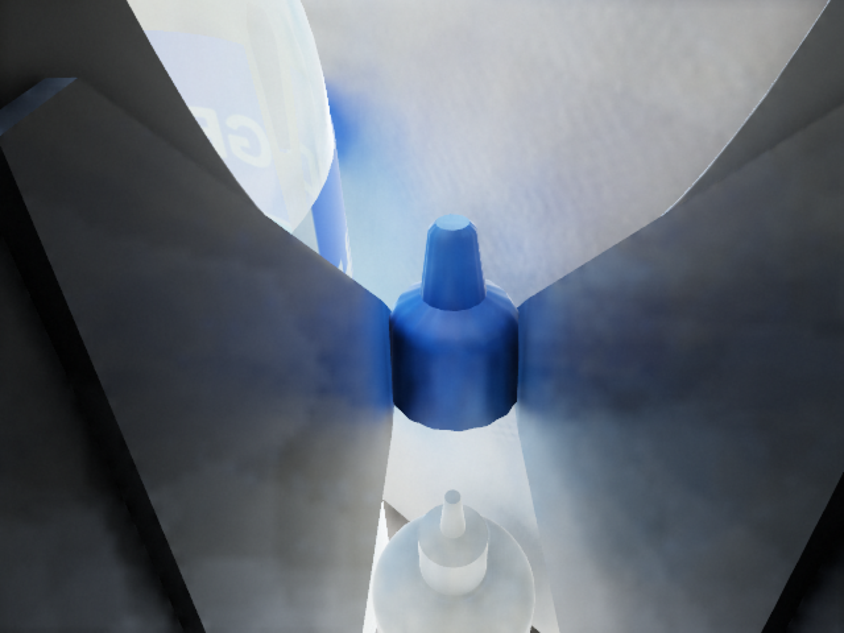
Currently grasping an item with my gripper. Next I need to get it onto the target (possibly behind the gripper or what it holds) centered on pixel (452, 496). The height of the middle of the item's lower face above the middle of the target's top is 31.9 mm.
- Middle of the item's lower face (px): (454, 384)
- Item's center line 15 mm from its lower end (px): (453, 303)
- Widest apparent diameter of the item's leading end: 131 px
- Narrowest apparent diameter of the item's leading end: 86 px
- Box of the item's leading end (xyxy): [389, 344, 520, 431]
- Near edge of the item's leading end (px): (454, 431)
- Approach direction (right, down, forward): [0.03, 0.71, 0.70]
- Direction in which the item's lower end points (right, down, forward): [0.04, 0.81, 0.58]
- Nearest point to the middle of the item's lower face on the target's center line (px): (452, 386)
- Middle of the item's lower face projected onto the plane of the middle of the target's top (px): (454, 495)

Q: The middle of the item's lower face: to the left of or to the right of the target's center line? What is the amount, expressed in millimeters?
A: 0.4 mm right

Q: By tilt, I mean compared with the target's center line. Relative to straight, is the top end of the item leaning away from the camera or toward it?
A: It leans 9.2 degrees away from the camera.

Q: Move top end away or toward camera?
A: toward
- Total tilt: 9.2 deg
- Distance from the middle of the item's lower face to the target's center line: 0.5 mm
